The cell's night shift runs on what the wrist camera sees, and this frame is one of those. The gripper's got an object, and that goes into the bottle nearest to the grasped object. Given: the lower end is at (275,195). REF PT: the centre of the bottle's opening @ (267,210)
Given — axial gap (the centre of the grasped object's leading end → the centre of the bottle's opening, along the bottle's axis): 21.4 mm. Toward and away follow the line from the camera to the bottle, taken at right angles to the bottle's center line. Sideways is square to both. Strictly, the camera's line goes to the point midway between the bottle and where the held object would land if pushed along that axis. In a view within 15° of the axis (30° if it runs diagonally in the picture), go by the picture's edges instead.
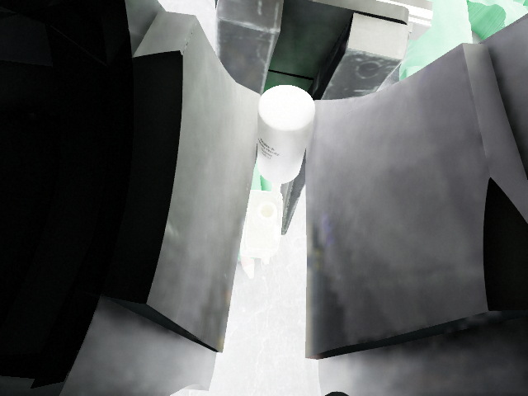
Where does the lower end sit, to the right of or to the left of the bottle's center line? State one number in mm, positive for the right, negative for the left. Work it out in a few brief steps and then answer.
Lower end at (275,195), bottle at (267,210)
Gap along the axis ≈ 21.4 mm
Pushed straight in, it lands at (267,211)
Its miss has a component of 0.4 px to the right
Scale that way ≈ 1.96 px/mm
Offset = 0.4 / 1.96 = 0.2 mm
So: 0.2
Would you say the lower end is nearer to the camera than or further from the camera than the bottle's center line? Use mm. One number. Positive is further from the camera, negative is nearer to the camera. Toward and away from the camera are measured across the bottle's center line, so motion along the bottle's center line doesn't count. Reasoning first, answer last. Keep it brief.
Lower end at (275,195), bottle at (267,210)
Gap along the axis ≈ 21.4 mm
Pushed straight in, it lands at (267,211)
Its miss has a component of 0.6 px nearer to the camera
Scale that way ≈ 1.82 px/mm
Offset = 0.6 / 1.82 = 0.3 mm
So: -0.3
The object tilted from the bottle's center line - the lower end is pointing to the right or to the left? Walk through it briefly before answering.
Lower end at (275,195)
50 mm back along its center line: (284,124)
If it were straight, that would be at (306,129)
The difference has a component of 22.4 px to the left
At about 3.44 px/mm, that's 22.4 / 3.44 = 6.5 mm
Its upper end leans asin(6.5 / 50) = 7° that way, so its lower end points to the right
So: Right
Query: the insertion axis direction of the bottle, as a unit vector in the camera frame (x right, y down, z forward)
[-0.15, 0.38, 0.91]
